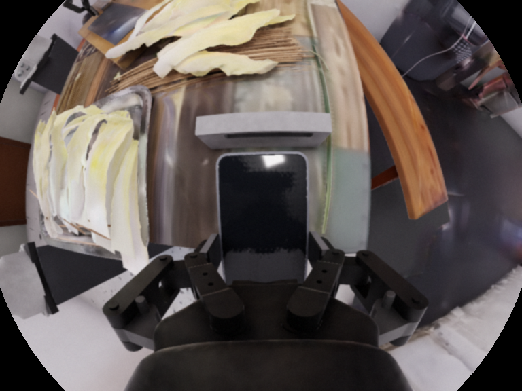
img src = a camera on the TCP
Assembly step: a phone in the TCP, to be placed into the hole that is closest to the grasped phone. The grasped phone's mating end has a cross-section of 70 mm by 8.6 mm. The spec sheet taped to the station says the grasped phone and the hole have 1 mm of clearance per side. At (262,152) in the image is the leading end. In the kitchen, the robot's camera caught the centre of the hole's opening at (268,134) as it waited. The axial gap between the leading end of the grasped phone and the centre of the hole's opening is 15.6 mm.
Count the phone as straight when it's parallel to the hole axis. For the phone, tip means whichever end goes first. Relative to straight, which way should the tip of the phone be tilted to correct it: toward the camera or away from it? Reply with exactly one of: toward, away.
away
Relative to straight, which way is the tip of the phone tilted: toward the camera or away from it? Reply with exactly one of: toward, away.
toward
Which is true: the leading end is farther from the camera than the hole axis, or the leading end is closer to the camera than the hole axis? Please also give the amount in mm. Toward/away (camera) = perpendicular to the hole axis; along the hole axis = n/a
Unclear from this view: somewhere between 12.0 mm closer and 1.0 mm closer. A closer look or another angle would help.
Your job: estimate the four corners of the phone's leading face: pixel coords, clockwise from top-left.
(221,152), (303,151), (301,152), (223,154)
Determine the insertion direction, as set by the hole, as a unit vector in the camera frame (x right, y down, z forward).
[-0.02, -1.00, 0.01]
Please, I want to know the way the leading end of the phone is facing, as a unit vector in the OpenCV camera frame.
[-0.02, -1.00, -0.07]
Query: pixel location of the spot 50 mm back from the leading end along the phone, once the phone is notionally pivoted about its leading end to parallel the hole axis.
(263,218)
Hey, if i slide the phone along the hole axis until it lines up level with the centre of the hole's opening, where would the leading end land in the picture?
(261,132)
